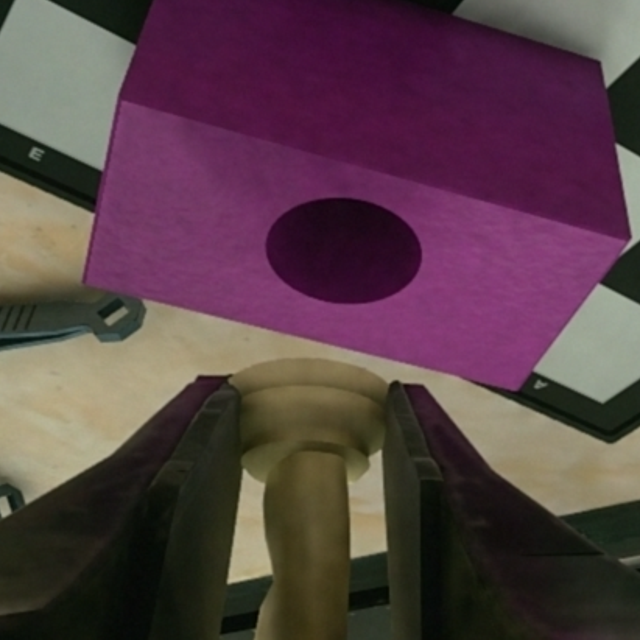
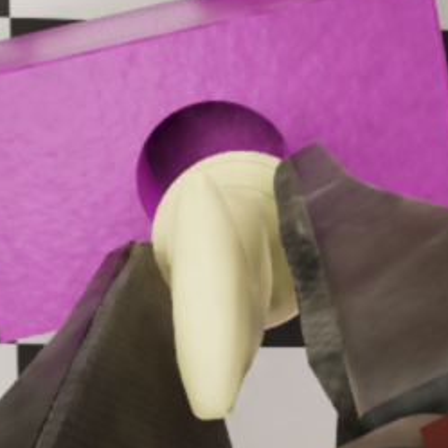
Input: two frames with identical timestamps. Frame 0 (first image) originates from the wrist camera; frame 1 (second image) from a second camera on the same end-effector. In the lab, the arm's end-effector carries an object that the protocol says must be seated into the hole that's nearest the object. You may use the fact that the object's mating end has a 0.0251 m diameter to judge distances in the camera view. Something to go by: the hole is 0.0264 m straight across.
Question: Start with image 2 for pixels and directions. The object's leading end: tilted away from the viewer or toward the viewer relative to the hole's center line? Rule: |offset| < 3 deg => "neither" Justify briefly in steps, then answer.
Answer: Leading end at (243, 239)
30 mm back along its center line: (214, 287)
If it were straight, that would be at (253, 323)
The difference has a component of 36.1 px toward the viewer
At about 8.19 px/mm, that's 36.1 / 8.19 = 4.4 mm
Its tail end leans asin(4.4 / 30) = 8° that way, so its leading end points away from the viewer
So: Away

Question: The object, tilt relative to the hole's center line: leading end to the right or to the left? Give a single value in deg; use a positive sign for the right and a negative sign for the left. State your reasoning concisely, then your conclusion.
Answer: Leading end at (243, 239)
30 mm back along its center line: (214, 287)
If it were straight, that would be at (253, 323)
The difference has a component of 35.4 px to the left
At about 8.77 px/mm, that's 35.4 / 8.77 = 4.0 mm
Its tail end leans asin(4.0 / 30) = 8° that way, so its leading end points to the right
So: 8

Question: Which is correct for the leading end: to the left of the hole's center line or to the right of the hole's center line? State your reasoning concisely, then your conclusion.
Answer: Leading end at (243, 239), hole at (215, 178)
Gap along the axis ≈ 29.9 mm
Pushed straight in, it lands at (237, 181)
Its miss has a component of 21.5 px to the right
Scale that way ≈ 6.0 px/mm
Offset = 21.5 / 6.0 = 3.6 mm
So: Right

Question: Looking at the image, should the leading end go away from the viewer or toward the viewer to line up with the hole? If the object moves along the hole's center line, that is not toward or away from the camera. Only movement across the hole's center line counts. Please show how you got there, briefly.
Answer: Image 2: leading end at (243, 239), hole at (215, 178)
Image 1: leading end at (308, 393), hole at (343, 253)
Let g be the gap along the axis, d the offset away from image 2's camera, and s the offset to the right in image 2
s ≈ 3.6 mm
In image 2 it looks 8.7 mm out along the axis: 0.27 g + 0.96 d - 0.04 s = 8.7
In image 1 it looks 20.7 mm out along the axis: 0.74 g - 0.62 d - 0.25 s = 20.7
Solving: g = 29.9 mm, d = 0.8 mm
So: Toward

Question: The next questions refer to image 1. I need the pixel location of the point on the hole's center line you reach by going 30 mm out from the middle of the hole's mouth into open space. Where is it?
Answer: (328, 404)

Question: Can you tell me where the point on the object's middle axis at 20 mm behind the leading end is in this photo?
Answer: (302, 532)

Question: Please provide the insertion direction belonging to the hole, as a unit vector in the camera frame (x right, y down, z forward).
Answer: [0.07, -0.69, 0.72]

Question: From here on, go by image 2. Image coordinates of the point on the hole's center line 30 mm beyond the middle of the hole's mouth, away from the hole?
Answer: (218, 235)

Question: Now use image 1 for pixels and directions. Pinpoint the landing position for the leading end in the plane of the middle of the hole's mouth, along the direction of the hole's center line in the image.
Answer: (326, 243)
